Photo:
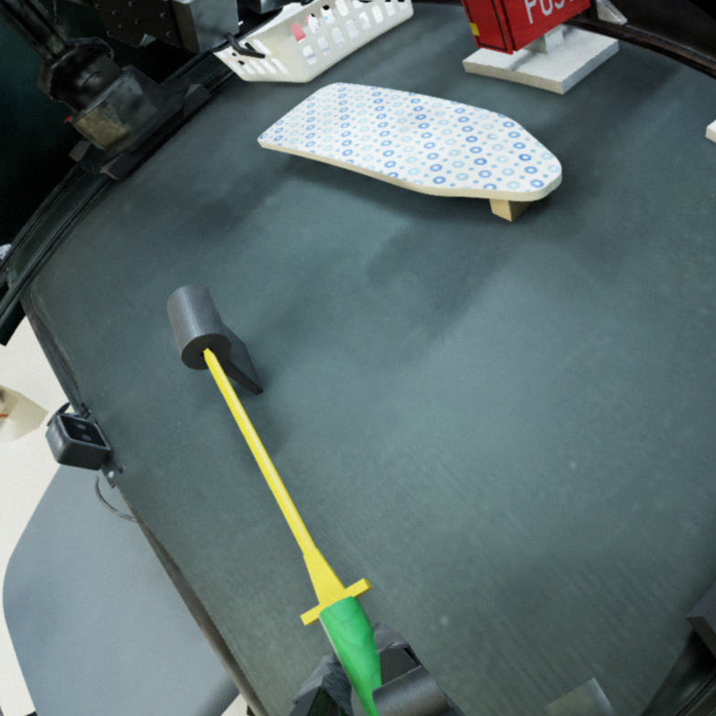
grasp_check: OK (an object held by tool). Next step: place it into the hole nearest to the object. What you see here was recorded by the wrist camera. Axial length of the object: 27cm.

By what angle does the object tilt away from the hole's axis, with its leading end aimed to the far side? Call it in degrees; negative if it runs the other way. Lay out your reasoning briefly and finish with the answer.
Leading end at x=205, y=349
50 mm back along its center line: x=235, y=406
If it were straight, that would be at x=226, y=411
The difference has a component of 1.3 px to the near side
At about 1.09 px/mm, that's 1.3 / 1.09 = 1.2 mm
Its rear end leans asin(1.2 / 50) = 1° that way, so its leading end points to the far side
Answer: 1
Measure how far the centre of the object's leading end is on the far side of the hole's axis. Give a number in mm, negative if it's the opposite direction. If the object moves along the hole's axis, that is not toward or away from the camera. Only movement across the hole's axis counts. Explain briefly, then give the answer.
Leading end at x=205, y=349, hole at x=206, y=352
Gap along the axis ≈ 4.1 mm
Pushed straight in, it lands at x=204, y=345
Its miss has a component of 7.5 px to the near side
Scale that way ≈ 1.12 px/mm
Offset = 7.5 / 1.12 = 6.7 mm
Answer: -6.7
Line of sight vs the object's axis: 45 deg
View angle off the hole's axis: 46 deg
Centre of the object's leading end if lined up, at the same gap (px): x=208, y=356
